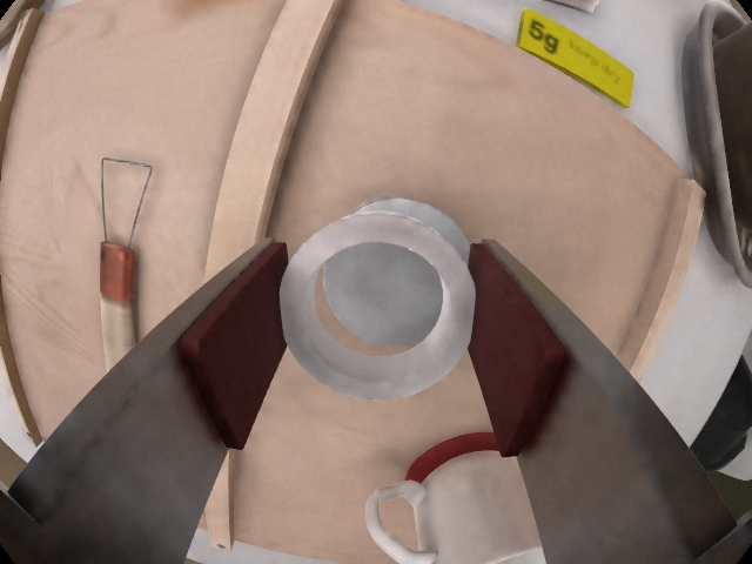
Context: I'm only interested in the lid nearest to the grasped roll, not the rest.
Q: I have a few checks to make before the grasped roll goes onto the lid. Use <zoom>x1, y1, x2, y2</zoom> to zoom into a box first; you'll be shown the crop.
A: <zoom>270, 90, 660, 480</zoom>
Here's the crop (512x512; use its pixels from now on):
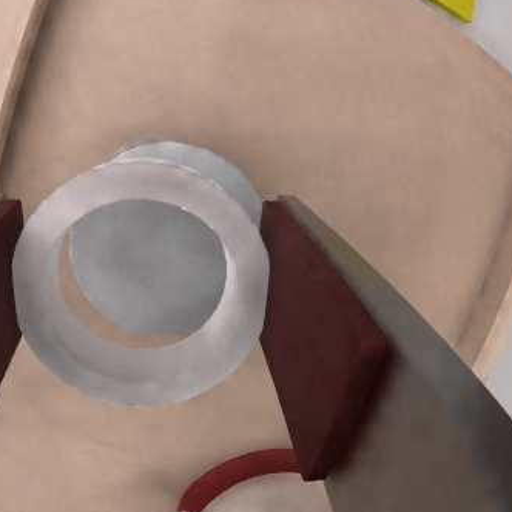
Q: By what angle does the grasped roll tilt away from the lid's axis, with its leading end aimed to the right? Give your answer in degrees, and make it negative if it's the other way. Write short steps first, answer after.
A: Leading end at (141, 273)
10 mm back along its center line: (140, 292)
If it were straight, that would be at (144, 292)
The difference has a component of 4.3 px to the left
At about 5.76 px/mm, that's 4.3 / 5.76 = 0.7 mm
Its tail end leans asin(0.7 / 10) = 4° that way, so its leading end points to the right
So: 4
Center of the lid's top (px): (171, 247)
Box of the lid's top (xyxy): [69, 143, 268, 338]
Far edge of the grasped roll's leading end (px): (171, 367)
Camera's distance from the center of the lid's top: 9.9 cm
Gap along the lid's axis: 17.6 mm
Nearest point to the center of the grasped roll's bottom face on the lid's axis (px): (182, 271)
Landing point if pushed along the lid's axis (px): (137, 249)
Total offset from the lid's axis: 8.1 mm
